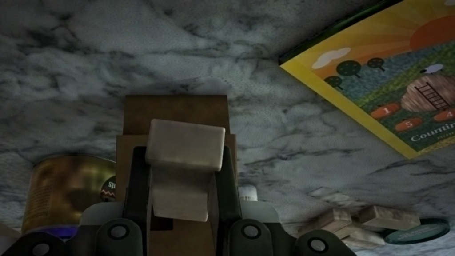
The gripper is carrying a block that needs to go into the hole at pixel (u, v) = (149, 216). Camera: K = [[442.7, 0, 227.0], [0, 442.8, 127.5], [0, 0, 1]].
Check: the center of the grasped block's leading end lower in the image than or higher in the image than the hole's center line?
higher
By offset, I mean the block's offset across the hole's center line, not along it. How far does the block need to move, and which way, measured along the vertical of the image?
3.8 mm toward the bottom
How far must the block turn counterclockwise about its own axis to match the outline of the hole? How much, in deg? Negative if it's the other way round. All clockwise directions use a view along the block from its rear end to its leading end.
8
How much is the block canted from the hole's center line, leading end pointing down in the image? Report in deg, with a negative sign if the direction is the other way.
11
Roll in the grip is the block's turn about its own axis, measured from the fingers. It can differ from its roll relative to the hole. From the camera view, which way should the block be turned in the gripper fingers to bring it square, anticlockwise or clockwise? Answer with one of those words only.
anticlockwise
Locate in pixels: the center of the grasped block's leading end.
(182, 204)
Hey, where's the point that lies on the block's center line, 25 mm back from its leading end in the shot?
(183, 188)
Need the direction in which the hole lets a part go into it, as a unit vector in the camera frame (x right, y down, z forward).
[-0.11, 0.25, 0.96]
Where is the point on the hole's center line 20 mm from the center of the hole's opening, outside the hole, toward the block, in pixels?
(146, 214)
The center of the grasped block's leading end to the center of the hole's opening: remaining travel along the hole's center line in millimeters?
Hard to tell from nearly end-on: about 24 to 51 mm. A side view would settle it.
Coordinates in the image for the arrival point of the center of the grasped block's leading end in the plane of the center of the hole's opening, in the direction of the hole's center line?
(181, 209)
